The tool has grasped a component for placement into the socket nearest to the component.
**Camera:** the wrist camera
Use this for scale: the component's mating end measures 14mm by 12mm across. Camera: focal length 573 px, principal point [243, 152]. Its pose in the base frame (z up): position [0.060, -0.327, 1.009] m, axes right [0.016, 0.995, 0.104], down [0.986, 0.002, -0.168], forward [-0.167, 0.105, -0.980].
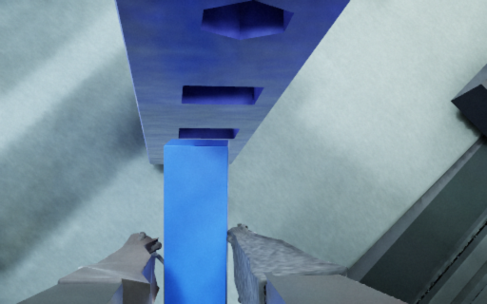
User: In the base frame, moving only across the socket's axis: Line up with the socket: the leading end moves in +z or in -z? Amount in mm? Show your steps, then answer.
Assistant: Move right ≈ 5.2 mm, along [0.00, 1.00, 0.05]
Move away from the camera ≈ -2.8 mm, along [0.00, 0.05, -1.00]
z: 5.2 × 0.05 + -2.8 × -1.0 = 3.1 mm
Answer: +z, 3.1 mm
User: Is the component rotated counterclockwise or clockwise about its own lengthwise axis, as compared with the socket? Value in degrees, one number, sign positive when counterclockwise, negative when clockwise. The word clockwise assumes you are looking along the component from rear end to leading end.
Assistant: 7
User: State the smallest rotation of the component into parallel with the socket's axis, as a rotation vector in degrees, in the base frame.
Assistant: [0, -17, 0]
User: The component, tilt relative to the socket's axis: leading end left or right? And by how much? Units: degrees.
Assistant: Right, 1°
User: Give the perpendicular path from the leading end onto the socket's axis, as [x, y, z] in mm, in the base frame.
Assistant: [0.0, 5.1, 3.0]
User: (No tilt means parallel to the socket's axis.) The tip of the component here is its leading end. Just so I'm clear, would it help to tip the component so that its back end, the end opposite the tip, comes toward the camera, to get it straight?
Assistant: Yes
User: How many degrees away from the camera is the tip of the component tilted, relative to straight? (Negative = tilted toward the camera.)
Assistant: -17°
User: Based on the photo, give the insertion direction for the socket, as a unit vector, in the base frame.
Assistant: [-1.00, 0.00, 0.00]
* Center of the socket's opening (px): [220, 95]
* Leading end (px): [197, 142]
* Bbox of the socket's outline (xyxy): [181, 85, 264, 104]
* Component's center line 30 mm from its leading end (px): [197, 269]
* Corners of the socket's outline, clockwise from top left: [182, 85], [264, 87], [254, 104], [181, 103]
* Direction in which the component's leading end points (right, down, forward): [0.02, -0.99, -0.13]
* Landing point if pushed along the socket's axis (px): [197, 99]
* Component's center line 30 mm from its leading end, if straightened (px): [198, 277]
